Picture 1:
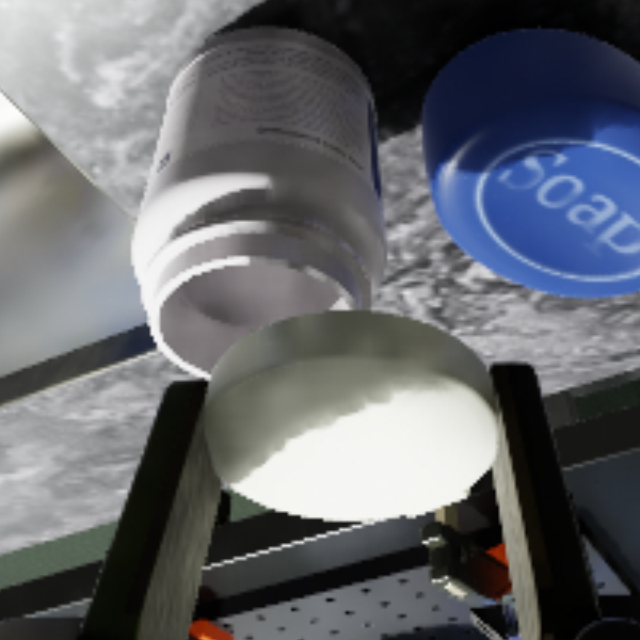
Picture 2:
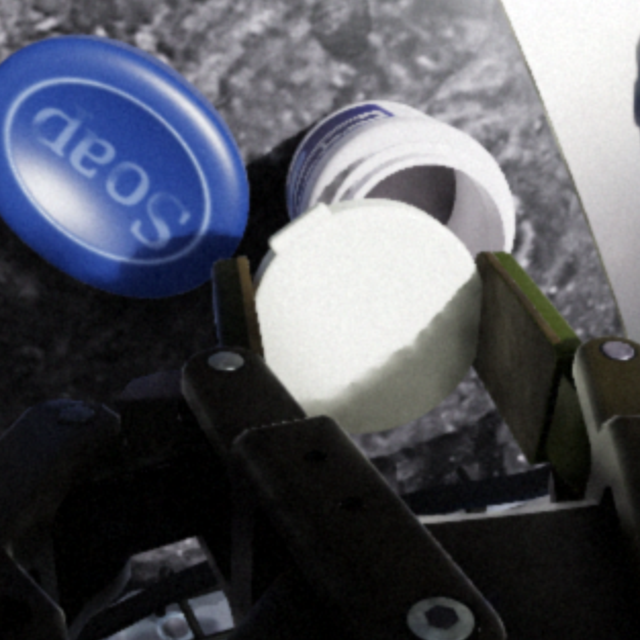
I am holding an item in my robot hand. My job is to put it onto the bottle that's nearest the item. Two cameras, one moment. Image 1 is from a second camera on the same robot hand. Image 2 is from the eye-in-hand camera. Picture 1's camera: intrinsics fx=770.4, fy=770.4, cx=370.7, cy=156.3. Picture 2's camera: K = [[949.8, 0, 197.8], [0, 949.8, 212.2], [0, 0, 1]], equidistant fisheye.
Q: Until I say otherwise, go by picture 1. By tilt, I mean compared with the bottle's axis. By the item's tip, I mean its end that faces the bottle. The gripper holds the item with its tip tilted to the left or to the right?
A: The tip is tilted to the right.

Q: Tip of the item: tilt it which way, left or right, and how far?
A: 2° to the left

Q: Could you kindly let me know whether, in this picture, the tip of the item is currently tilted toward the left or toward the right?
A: The tip is tilted toward the right.

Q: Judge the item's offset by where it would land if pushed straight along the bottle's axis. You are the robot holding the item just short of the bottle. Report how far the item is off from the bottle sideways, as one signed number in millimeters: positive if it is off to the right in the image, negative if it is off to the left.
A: +15.6 mm

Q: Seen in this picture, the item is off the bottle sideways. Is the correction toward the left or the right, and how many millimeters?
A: Toward the left, 15.6 mm

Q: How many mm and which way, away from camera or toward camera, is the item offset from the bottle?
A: 8.7 mm toward the camera.

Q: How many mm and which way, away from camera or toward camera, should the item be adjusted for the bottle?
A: 8.7 mm away from the camera.

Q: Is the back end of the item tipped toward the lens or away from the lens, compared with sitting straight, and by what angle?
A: Toward the lens, 2°

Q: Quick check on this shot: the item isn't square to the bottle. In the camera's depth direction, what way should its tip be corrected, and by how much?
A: Toward the camera, 2°

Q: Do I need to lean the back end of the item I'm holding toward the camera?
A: No.
